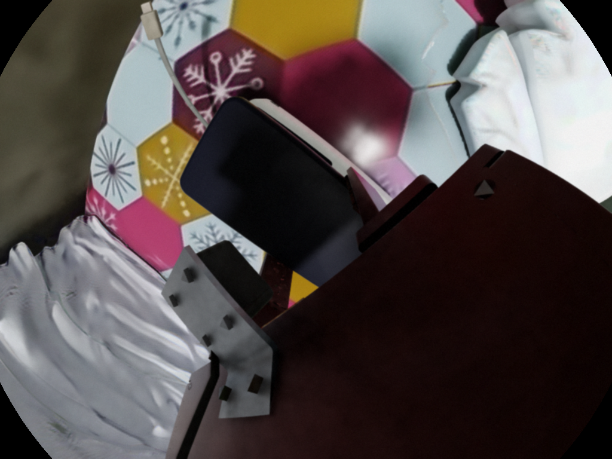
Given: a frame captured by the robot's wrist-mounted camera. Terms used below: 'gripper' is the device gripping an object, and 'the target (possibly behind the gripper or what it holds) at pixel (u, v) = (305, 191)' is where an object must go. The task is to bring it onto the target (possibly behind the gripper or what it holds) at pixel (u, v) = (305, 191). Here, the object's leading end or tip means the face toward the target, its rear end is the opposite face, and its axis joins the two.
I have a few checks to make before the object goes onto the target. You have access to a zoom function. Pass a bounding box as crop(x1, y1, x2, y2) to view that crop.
crop(160, 0, 470, 310)
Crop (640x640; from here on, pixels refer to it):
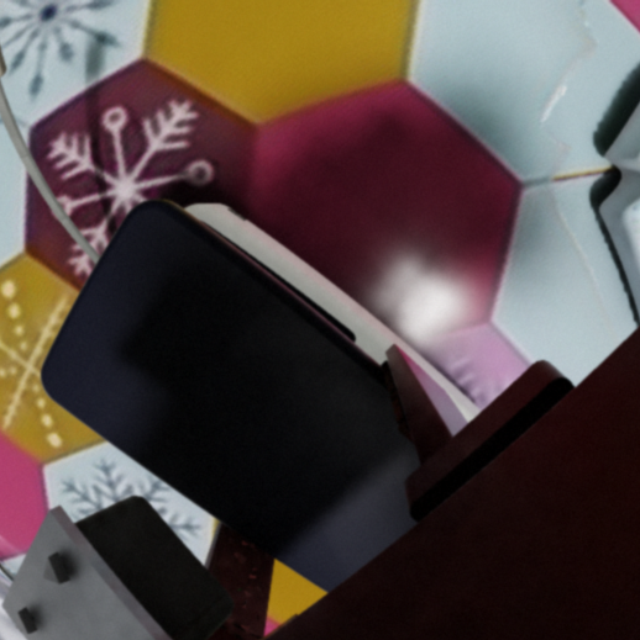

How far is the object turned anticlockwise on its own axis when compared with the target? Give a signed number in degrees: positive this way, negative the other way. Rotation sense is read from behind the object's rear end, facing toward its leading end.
-2.2

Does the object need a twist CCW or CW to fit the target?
It needs a 2.2° twist CCW.

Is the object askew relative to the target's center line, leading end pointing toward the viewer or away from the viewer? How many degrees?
away, 0.8°

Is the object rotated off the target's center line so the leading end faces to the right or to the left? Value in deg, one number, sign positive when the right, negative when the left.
-1.6

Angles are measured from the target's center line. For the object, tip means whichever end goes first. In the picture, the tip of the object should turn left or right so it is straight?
right

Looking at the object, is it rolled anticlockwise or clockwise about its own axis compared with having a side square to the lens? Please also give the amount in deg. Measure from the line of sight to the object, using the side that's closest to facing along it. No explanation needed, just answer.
clockwise, 26.5°

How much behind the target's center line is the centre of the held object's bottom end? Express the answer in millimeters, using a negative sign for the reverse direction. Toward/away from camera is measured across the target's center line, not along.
3.1

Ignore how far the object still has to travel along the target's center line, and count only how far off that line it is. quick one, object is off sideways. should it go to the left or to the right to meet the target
to the right

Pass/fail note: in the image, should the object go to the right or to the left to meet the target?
To the right

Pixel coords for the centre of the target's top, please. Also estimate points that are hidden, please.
[299, 395]

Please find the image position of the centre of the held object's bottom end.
[284, 435]

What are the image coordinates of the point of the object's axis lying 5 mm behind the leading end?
[282, 442]

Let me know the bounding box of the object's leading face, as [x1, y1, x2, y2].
[42, 187, 522, 611]

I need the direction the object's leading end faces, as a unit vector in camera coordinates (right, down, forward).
[0.08, -0.51, 0.86]

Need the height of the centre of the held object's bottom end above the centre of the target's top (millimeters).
25.7 mm

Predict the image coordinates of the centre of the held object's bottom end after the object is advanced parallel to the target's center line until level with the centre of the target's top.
[294, 402]

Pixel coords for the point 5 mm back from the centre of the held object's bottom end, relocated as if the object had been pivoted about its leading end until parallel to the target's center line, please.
[281, 442]
